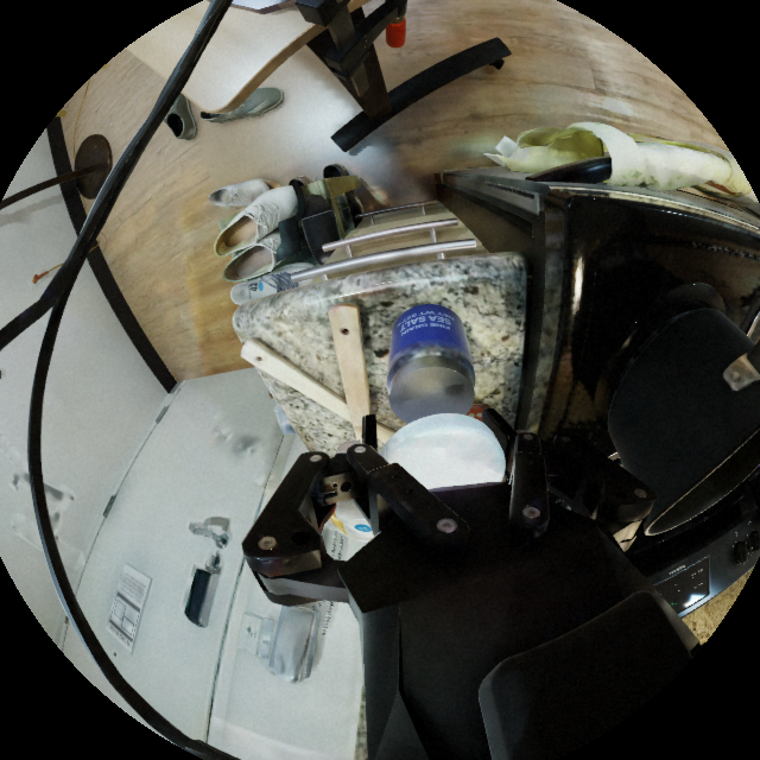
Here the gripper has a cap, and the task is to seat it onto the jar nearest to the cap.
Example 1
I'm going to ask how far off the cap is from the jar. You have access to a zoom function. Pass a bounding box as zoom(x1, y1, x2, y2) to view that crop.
zoom(280, 250, 560, 530)
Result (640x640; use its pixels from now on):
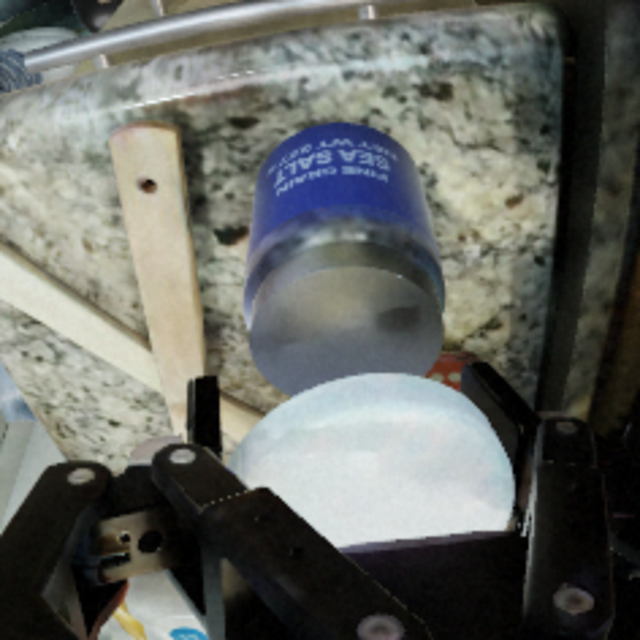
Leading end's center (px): [362, 498]
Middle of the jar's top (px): [347, 345]
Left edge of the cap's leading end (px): [217, 520]
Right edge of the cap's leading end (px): [499, 472]
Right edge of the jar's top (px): [445, 337]
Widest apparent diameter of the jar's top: 197 px
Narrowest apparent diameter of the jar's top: 140 px
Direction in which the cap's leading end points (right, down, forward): [-0.03, -0.40, 0.92]
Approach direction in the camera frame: [0.08, -0.66, 0.75]
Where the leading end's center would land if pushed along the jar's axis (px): [350, 321]
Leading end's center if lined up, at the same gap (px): [356, 519]
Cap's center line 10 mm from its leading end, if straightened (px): [364, 537]

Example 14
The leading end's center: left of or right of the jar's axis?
Right

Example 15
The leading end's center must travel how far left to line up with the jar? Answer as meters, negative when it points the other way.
0.0016

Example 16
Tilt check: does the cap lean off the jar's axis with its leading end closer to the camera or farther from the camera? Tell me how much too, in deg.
Farther, 16.8°

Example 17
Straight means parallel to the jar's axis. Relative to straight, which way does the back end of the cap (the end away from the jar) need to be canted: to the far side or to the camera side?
Far side

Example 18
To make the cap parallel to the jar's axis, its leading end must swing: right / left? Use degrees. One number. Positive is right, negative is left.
9.1

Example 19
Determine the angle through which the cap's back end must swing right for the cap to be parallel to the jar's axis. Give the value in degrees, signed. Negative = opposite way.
-9.1

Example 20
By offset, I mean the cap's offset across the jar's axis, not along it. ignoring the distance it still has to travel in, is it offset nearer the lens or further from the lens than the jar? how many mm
nearer the lens, 9.5 mm

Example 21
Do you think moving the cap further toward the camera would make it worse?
Yes
